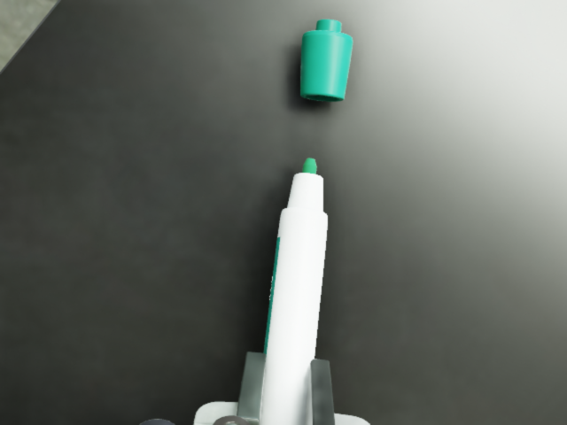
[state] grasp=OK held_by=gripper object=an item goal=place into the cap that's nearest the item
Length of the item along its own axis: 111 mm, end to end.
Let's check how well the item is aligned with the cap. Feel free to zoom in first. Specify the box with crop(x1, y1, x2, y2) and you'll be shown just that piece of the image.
crop(190, 50, 430, 290)
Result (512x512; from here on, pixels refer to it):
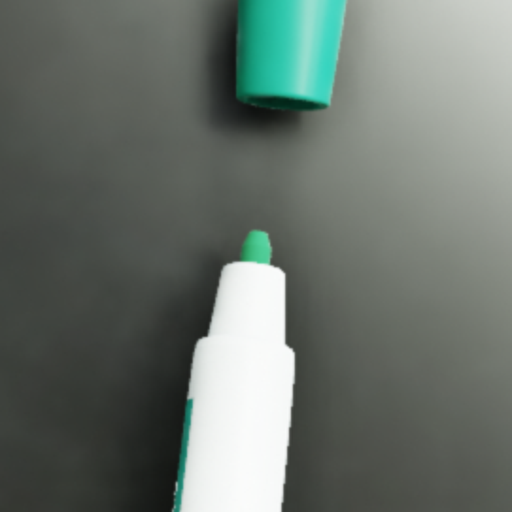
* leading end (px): (258, 232)
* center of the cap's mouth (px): (282, 103)
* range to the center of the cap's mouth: 22.9 cm
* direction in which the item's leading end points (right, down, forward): [0.12, -0.97, 0.21]
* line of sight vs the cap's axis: 82 deg
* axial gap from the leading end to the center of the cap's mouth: 23.4 mm
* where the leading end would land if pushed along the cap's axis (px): (273, 99)
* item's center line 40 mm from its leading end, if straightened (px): (231, 456)
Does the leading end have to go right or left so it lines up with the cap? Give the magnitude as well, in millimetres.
right, 1.6 mm
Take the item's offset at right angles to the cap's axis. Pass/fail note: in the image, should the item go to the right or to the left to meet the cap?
To the right
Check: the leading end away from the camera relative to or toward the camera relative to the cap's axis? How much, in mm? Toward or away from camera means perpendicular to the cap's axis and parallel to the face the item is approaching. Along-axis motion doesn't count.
Can't tell exactly from this view: somewhere between 10.0 mm toward and 0.0 mm. A closer look or another angle would help.
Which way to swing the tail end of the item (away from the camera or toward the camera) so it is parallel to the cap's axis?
away
